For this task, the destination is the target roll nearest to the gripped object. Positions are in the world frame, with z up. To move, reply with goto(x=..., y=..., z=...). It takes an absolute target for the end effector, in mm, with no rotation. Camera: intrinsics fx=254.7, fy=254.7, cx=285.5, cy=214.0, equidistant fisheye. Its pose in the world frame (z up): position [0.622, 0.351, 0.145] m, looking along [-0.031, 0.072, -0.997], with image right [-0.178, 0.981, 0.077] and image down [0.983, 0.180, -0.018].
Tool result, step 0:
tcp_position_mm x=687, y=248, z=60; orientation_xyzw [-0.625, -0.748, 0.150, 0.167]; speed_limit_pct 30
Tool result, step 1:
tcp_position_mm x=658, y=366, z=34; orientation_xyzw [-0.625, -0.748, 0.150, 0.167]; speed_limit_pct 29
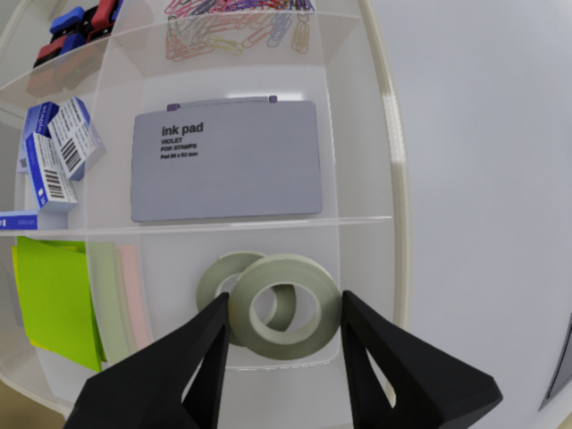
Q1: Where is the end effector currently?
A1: x=658, y=366, z=34
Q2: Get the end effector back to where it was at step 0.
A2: goto(x=687, y=248, z=60)
